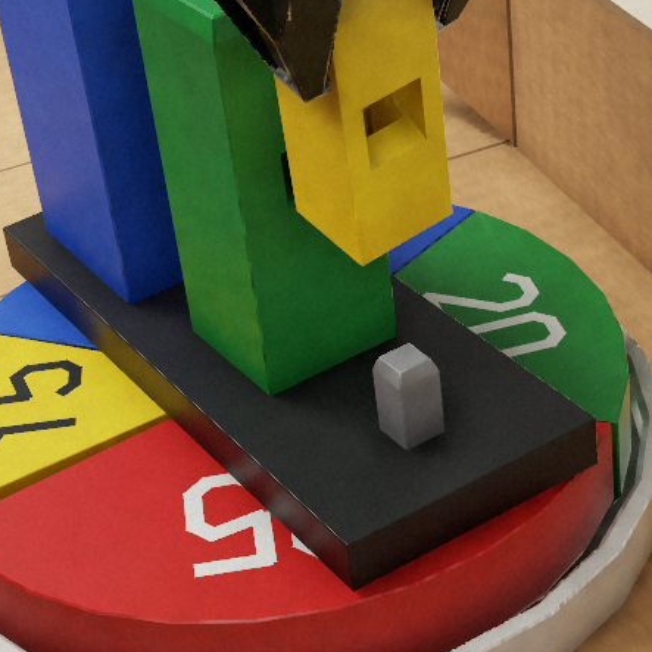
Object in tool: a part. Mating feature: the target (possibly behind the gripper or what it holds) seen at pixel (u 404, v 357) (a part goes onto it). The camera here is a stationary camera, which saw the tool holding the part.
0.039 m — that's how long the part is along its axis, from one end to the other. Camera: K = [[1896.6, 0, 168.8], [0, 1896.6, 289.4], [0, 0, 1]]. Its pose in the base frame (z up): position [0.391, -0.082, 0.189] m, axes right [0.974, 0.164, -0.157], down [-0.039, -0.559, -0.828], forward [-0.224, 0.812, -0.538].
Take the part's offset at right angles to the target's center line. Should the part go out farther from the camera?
Yes
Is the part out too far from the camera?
No
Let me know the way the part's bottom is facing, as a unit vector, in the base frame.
[-0.01, 0.18, -0.98]
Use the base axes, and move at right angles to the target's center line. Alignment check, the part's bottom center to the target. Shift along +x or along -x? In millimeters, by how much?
1.5 mm +x
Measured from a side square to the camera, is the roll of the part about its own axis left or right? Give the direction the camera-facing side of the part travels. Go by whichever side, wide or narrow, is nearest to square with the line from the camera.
Right
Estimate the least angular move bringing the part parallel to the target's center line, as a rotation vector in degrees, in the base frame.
[-10, -1, 0]
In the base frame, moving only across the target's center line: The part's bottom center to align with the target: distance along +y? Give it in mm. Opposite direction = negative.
2.0
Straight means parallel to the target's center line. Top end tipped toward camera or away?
toward
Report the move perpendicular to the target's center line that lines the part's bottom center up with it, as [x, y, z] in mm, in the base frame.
[1.5, 2.0, 0.0]
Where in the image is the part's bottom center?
[374, 213]
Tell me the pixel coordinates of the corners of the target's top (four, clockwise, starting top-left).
[373, 356], [409, 338], [435, 358], [398, 375]
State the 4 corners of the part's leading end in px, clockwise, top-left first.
[295, 211], [385, 160], [454, 214], [362, 268]
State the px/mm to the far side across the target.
4.4
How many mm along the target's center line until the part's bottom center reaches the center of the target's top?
23.6 mm
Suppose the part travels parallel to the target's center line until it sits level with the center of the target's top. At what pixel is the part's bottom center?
[391, 366]
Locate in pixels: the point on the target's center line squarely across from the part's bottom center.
[386, 203]
